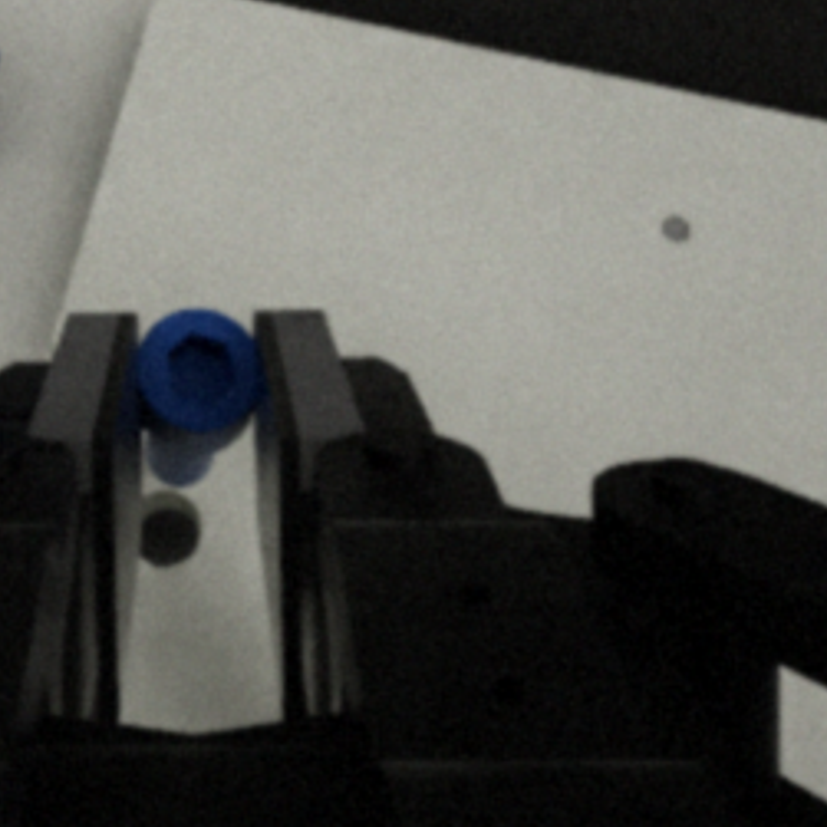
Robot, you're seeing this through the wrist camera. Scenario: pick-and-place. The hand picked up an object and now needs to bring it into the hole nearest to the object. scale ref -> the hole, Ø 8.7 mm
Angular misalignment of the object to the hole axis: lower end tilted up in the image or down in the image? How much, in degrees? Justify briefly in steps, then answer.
Lower end at (179, 452)
20 mm back along its center line: (194, 391)
If it were straight, that would be at (173, 410)
The difference has a component of 19.0 px up in the image
At about 10.22 px/mm, that's 19.0 / 10.22 = 1.9 mm
Its top leans asin(1.9 / 20) = 5° that way, so its lower end points down in the image
So: 5° down

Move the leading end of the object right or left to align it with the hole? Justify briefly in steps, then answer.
Lower end at (179, 452), hole at (164, 527)
Gap along the axis ≈ 26.6 mm
Pushed straight in, it lands at (185, 497)
Its miss has a component of 21.0 px right
Scale that way ≈ 8.02 px/mm
Offset = 21.0 / 8.02 = 2.6 mm
So: Left

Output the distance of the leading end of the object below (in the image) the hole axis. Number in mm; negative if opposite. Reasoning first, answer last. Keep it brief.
Lower end at (179, 452), hole at (164, 527)
Gap along the axis ≈ 26.6 mm
Pushed straight in, it lands at (185, 497)
Its miss has a component of 30.4 px up in the image
Scale that way ≈ 8.41 px/mm
Offset = 30.4 / 8.41 = 3.6 mm
So: -3.6

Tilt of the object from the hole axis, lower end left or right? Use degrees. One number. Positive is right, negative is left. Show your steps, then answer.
Lower end at (179, 452)
20 mm back along its center line: (194, 391)
If it were straight, that would be at (173, 410)
The difference has a component of 20.8 px right
At about 10.09 px/mm, that's 20.8 / 10.09 = 2.1 mm
Its top leans asin(2.1 / 20) = 6° that way, so its lower end points left
So: -6

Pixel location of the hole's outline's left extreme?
(128, 528)

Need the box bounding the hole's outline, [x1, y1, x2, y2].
[128, 491, 199, 565]

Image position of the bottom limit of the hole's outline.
(164, 566)

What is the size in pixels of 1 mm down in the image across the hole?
8.5

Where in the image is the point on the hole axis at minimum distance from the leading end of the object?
(155, 487)

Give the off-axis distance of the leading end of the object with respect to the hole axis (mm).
4.5
